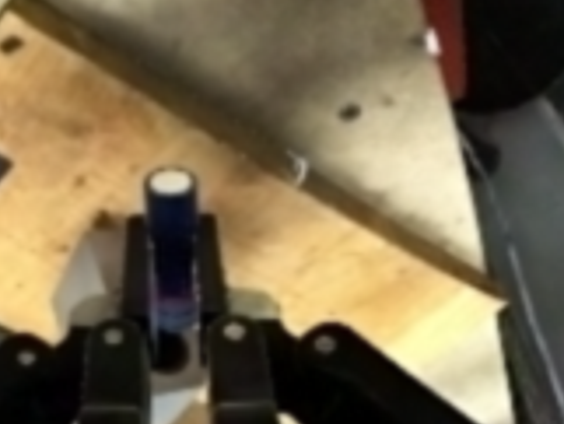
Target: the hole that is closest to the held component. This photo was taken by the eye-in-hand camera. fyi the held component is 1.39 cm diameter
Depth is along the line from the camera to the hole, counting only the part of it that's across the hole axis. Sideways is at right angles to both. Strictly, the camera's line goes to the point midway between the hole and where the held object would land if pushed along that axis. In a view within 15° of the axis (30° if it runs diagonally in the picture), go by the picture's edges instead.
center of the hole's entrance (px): [159, 346]
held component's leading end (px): [176, 318]
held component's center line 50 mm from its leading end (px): [170, 181]
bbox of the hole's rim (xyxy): [134, 324, 184, 369]
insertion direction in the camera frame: [-0.45, 0.78, 0.43]
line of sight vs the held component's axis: 43 degrees
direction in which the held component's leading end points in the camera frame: [-0.02, 0.92, 0.40]
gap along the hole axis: 17.2 mm
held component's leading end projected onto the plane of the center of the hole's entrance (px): [155, 347]
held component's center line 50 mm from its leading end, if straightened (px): [256, 209]
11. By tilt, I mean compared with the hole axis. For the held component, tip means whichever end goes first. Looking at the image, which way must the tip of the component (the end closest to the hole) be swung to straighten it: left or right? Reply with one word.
left
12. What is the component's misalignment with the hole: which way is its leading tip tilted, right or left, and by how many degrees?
Right, 25 degrees
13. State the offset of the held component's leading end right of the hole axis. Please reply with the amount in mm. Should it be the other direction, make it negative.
-1.0
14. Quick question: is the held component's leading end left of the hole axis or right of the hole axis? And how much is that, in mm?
left, 1.0 mm
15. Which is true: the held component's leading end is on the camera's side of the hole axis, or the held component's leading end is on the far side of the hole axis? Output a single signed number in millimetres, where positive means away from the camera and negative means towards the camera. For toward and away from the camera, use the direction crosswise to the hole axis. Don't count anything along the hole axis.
-1.5
